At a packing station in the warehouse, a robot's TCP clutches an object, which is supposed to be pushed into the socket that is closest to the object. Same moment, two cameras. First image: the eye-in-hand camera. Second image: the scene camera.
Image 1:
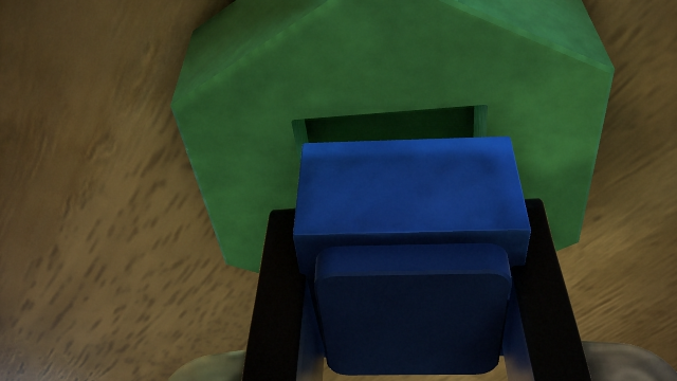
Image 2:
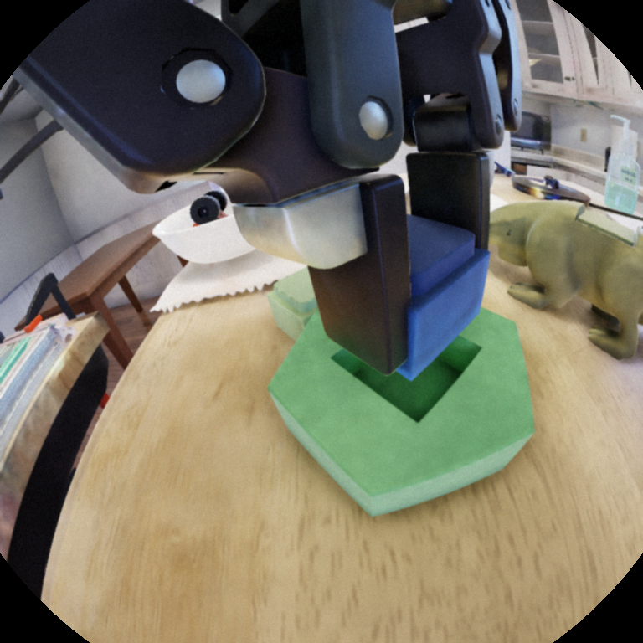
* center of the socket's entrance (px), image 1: [393, 182]
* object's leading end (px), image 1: [405, 209]
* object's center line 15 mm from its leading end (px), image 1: [409, 279]
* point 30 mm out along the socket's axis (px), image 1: [402, 316]
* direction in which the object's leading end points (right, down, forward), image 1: [0.04, -0.71, 0.70]
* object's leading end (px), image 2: [403, 316]
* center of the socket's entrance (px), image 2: [408, 353]
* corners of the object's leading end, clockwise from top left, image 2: [324, 320], [397, 274], [479, 312], [410, 382]
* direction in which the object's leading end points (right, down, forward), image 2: [0.18, 0.76, 0.62]
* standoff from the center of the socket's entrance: 10.7 mm
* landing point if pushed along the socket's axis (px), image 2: [402, 344]
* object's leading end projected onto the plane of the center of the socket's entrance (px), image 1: [402, 166]
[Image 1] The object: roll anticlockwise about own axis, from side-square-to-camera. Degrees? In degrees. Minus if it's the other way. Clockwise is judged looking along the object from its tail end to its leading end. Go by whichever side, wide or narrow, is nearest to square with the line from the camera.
-1
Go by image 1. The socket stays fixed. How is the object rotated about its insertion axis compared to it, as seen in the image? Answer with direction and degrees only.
clockwise 2 degrees
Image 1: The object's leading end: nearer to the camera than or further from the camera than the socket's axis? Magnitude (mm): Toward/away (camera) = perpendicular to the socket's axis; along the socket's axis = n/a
3.7 mm nearer
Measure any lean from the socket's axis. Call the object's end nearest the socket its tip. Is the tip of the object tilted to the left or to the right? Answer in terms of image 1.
The tip is tilted to the right.
